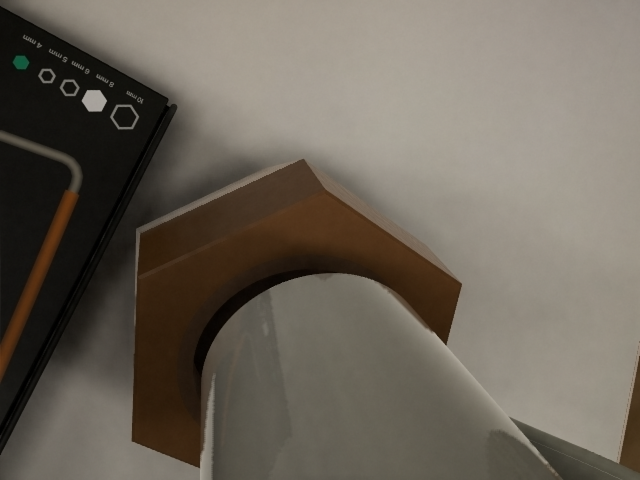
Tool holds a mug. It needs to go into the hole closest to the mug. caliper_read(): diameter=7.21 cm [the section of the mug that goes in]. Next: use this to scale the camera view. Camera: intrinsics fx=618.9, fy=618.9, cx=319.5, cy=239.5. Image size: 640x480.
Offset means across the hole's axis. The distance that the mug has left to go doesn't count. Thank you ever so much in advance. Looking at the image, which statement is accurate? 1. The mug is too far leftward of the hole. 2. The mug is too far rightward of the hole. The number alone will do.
2

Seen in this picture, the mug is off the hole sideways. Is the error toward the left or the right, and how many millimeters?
Toward the right, 4.4 mm

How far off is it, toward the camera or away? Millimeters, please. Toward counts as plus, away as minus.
+13.5 mm
